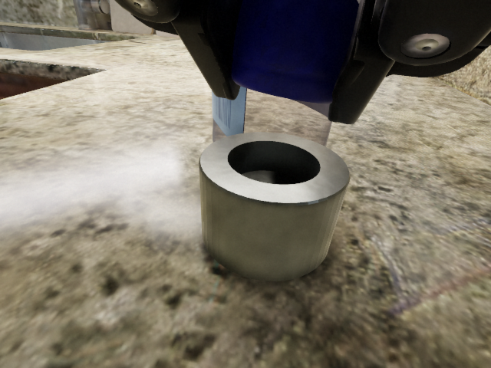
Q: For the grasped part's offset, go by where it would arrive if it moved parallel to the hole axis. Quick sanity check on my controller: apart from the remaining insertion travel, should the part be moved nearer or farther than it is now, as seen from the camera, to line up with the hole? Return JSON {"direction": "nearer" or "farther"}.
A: {"direction": "farther"}
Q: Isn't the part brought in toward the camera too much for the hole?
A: Yes
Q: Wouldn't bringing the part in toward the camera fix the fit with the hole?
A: No
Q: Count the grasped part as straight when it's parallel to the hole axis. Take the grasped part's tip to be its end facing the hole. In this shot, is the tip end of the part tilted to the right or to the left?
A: It's tilted to the left.
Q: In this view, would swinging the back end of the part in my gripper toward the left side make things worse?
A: No
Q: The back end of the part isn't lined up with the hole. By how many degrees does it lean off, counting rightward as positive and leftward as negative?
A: +6.8°
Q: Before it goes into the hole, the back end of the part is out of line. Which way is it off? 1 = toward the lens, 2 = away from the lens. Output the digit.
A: 2
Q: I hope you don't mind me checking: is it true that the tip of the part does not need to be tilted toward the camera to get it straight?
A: Yes
